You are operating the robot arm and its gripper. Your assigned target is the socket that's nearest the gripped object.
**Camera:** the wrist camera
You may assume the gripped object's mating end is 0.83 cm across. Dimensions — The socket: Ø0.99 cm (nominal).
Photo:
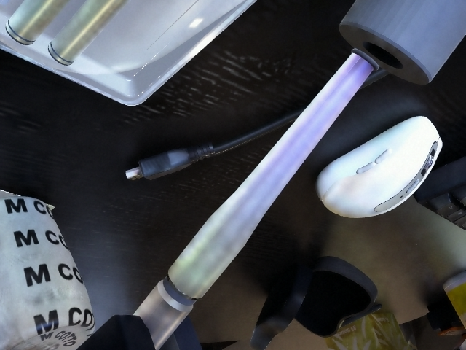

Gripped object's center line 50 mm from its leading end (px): (209, 252)

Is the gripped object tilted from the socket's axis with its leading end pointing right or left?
Right

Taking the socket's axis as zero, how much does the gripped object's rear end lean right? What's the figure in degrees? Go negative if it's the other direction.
-4
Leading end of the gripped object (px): (366, 57)

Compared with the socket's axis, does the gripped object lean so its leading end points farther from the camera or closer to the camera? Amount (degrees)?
Closer, 1°
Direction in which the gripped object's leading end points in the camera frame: [0.60, -0.77, -0.20]
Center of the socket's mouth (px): (382, 55)
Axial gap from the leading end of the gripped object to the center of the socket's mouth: 4.0 mm
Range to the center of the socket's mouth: 9.8 cm
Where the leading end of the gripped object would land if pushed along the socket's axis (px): (379, 39)

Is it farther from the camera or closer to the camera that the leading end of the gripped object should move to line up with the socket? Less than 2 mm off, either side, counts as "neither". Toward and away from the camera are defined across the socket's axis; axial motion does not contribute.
Farther

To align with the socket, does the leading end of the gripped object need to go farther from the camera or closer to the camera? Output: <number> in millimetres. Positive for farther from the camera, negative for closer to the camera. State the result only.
9.2
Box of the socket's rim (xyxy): [362, 41, 403, 69]
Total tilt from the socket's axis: 4°
